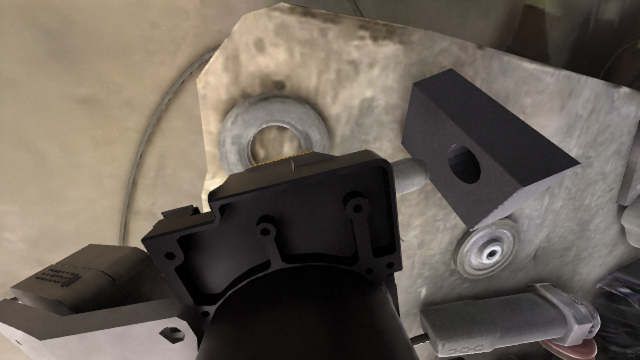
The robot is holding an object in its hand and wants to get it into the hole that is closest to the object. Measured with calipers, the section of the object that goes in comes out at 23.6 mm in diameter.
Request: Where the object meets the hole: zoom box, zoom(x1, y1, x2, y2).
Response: zoom(370, 80, 490, 200)
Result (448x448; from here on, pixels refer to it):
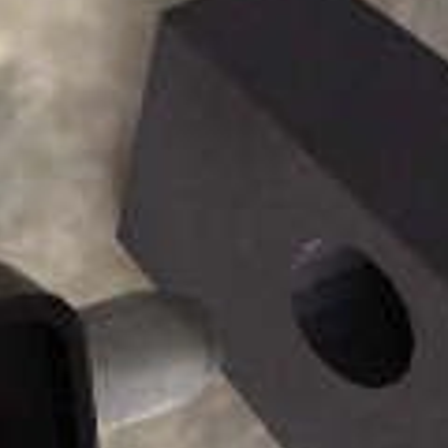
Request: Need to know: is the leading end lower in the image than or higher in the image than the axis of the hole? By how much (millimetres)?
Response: 7.2 mm higher
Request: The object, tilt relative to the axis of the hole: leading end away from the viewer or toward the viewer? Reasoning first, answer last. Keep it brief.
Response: If it were straight, the object would be seen about 64° from end-on
It's seen about 57° from end-on
Its back end leans 64 - 57 = 7° toward the viewer, so its leading end points away from the viewer
So: Away
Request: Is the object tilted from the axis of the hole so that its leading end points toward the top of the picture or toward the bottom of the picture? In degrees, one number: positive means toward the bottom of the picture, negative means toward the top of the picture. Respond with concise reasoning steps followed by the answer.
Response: Leading end at (189, 337)
10 mm back along its center line: (143, 352)
If it were straight, that would be at (142, 357)
The difference has a component of 3.5 px toward the top of the picture
At about 5.28 px/mm, that's 3.5 / 5.28 = 0.7 mm
Its back end leans asin(0.7 / 10) = 4° that way, so its leading end points toward the bottom of the picture
So: 4
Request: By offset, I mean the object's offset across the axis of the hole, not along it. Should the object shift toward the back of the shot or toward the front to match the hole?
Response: Toward the front
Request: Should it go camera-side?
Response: Yes.
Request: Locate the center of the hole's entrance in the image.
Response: (345, 315)
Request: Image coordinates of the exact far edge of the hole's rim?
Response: (300, 331)
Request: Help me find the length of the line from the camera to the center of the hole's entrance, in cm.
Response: 17.8 cm
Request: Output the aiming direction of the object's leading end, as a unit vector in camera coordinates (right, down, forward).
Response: [0.95, -0.29, 0.15]
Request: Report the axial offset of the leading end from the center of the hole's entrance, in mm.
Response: 24.2
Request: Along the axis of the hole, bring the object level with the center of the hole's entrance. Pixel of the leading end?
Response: (303, 290)
